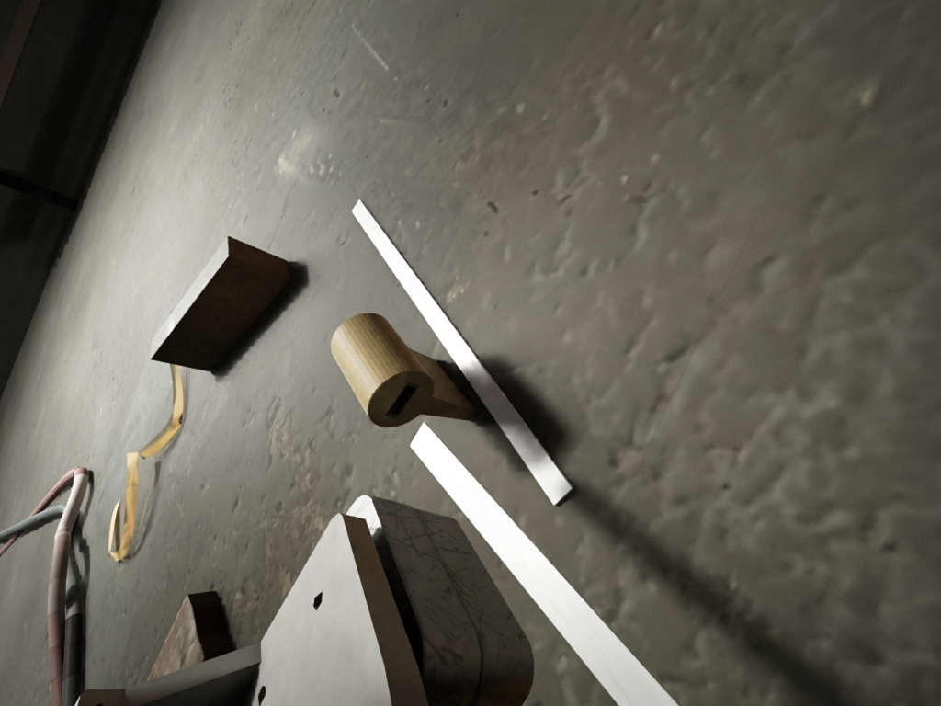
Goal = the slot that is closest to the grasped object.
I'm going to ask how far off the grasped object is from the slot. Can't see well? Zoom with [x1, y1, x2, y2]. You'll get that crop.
[330, 360, 470, 500]
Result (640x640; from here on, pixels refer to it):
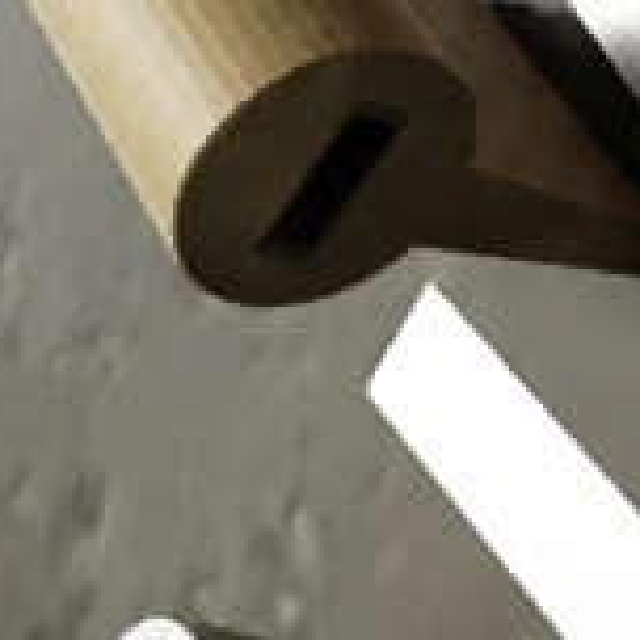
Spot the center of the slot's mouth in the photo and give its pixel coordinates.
[332, 183]
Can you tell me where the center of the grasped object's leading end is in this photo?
[405, 340]
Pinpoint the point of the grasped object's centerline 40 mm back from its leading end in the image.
[598, 566]
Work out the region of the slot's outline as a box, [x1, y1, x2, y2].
[263, 113, 400, 251]
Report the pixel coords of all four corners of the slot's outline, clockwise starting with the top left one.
[354, 113], [400, 125], [310, 251], [263, 241]
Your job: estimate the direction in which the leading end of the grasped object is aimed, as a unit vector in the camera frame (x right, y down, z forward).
[-0.55, -0.42, 0.73]
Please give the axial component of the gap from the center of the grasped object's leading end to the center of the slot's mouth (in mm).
25 mm
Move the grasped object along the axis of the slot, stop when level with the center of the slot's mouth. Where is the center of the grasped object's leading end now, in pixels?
[311, 196]
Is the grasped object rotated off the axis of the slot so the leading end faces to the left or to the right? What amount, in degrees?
left, 5°
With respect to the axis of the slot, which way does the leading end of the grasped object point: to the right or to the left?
left
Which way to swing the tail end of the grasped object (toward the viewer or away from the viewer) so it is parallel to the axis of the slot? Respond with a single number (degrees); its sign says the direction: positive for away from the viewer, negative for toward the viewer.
+9
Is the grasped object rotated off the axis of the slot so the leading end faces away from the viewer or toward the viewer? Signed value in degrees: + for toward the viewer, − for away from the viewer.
-9
